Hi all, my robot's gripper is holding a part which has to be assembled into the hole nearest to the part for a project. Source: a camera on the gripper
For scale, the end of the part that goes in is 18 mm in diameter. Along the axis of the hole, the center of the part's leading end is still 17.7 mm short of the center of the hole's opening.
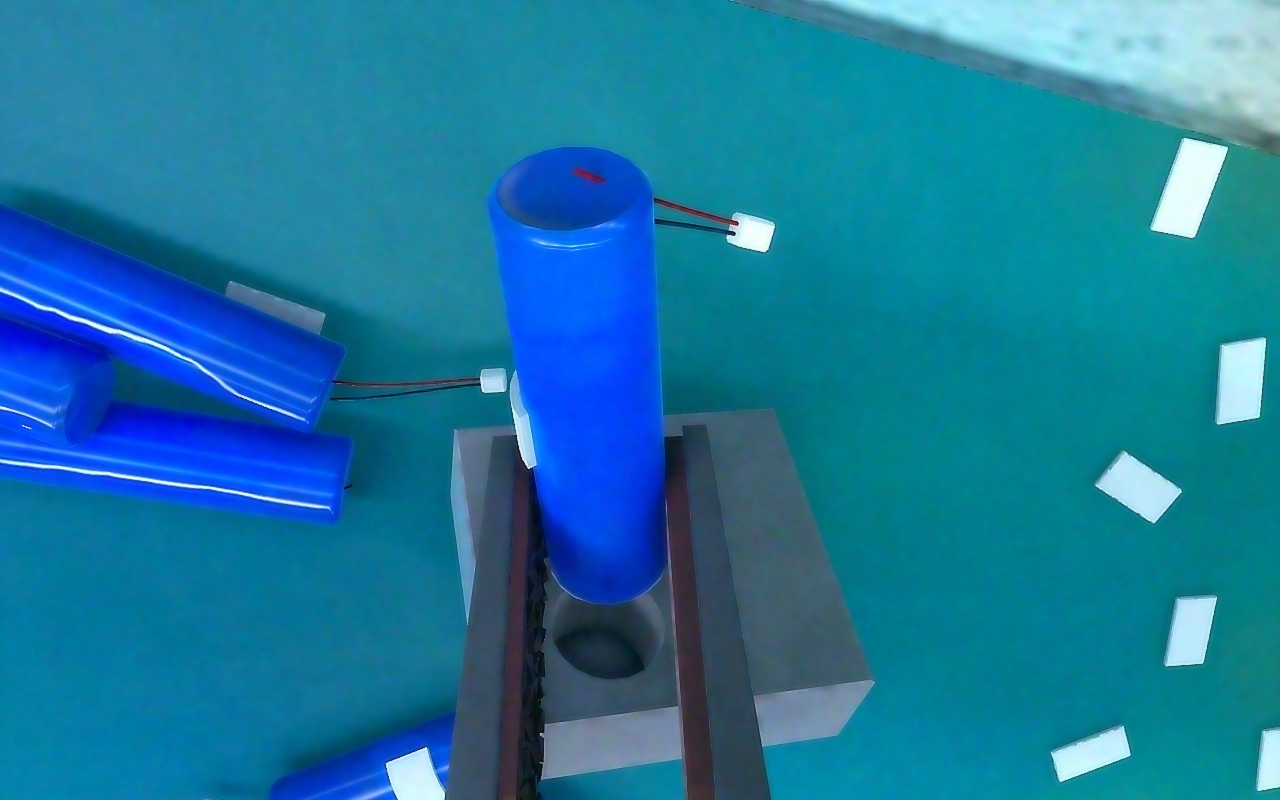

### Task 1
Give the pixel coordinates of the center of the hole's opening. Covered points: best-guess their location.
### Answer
[608, 625]
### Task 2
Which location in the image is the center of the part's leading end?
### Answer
[609, 558]
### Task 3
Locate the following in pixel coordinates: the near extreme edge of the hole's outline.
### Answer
[594, 677]
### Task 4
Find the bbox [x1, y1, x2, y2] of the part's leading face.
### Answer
[549, 511, 669, 608]
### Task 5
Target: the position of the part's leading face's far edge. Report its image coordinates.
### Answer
[622, 512]
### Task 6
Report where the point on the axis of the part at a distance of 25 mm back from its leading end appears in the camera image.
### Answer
[597, 446]
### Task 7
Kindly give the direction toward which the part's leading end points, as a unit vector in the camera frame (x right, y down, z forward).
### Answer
[0.04, 0.70, 0.71]
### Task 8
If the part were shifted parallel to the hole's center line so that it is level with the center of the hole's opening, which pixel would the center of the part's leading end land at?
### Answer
[594, 616]
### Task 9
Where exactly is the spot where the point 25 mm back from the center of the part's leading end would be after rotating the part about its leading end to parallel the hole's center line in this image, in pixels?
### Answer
[635, 458]
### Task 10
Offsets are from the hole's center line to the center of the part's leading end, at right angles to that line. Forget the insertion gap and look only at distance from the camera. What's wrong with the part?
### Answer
Too far from the camera.
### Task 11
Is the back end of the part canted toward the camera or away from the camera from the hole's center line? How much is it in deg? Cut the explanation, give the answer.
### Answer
away, 2 degrees
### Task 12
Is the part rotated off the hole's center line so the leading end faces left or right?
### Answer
right
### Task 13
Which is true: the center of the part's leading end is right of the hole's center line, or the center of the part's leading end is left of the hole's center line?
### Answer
left
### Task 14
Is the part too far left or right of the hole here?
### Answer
left
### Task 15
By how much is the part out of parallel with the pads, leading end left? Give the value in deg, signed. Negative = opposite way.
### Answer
0
